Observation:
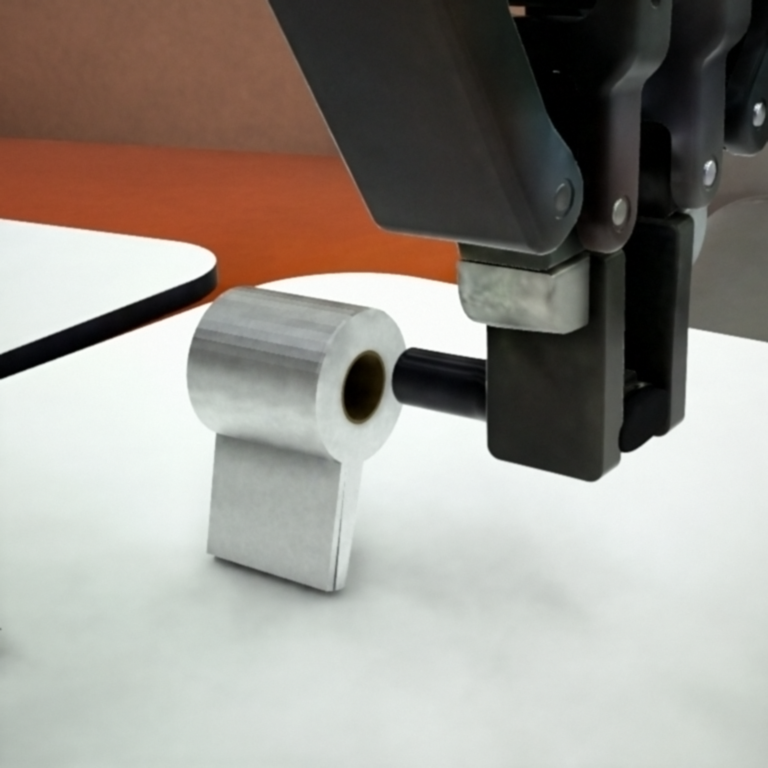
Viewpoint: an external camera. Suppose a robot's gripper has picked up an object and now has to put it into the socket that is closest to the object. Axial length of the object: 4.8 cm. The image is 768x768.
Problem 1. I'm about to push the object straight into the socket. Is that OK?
No. Shift the object 3.8 mm toward the bottom of the picture and 3.7 mm to the far side. Then slide it straight in.
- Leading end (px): (407, 375)
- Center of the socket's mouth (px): (364, 387)
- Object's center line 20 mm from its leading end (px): (501, 393)
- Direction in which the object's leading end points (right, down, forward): [-0.81, -0.16, 0.56]
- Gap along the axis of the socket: 11.3 mm
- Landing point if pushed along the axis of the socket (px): (357, 365)
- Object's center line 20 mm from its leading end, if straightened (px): (502, 394)
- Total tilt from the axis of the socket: 1°
